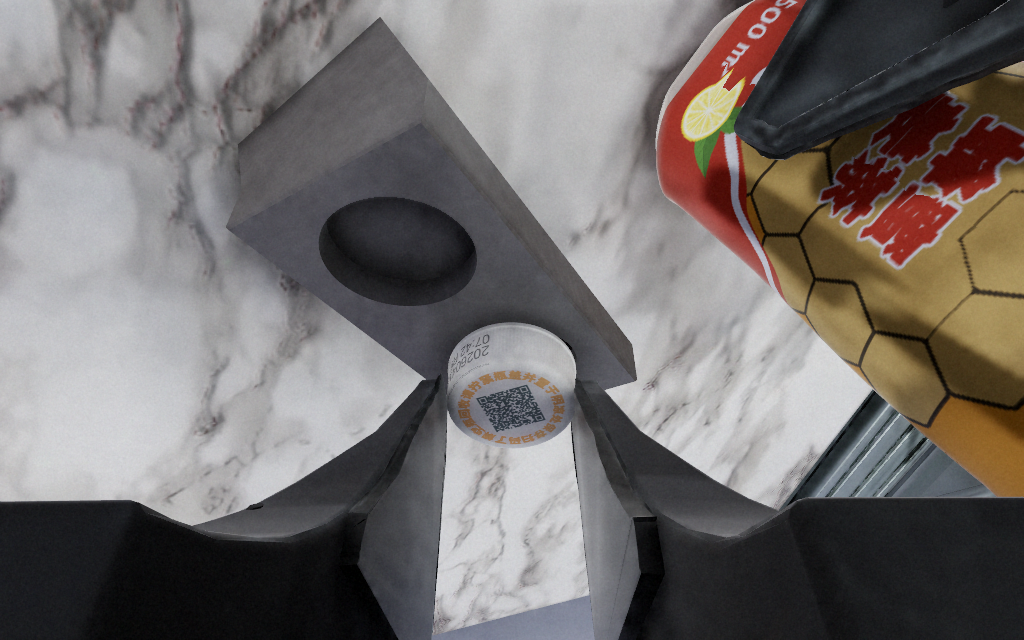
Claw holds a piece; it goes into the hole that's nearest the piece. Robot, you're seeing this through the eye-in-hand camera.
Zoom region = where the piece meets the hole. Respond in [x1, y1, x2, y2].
[430, 240, 660, 470]
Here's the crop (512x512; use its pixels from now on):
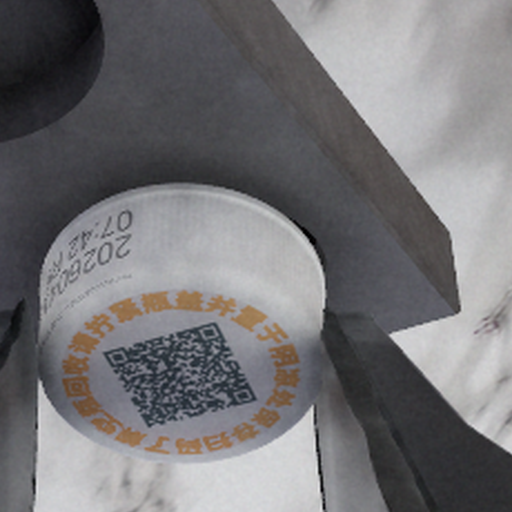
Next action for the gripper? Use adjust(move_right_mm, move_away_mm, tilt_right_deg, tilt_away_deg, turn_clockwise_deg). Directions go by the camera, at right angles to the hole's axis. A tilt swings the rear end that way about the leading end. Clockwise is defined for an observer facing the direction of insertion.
adjust(0.6, 4.1, 0, 13, 0)
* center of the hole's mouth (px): (188, 277)
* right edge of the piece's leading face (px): (324, 292)
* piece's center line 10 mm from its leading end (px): (181, 358)
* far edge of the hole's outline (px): (187, 348)
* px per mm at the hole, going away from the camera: 4.9
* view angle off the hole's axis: 56°
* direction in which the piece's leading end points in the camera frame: [0.01, -0.63, 0.78]
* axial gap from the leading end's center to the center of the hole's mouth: 4 mm
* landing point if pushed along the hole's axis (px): (182, 256)
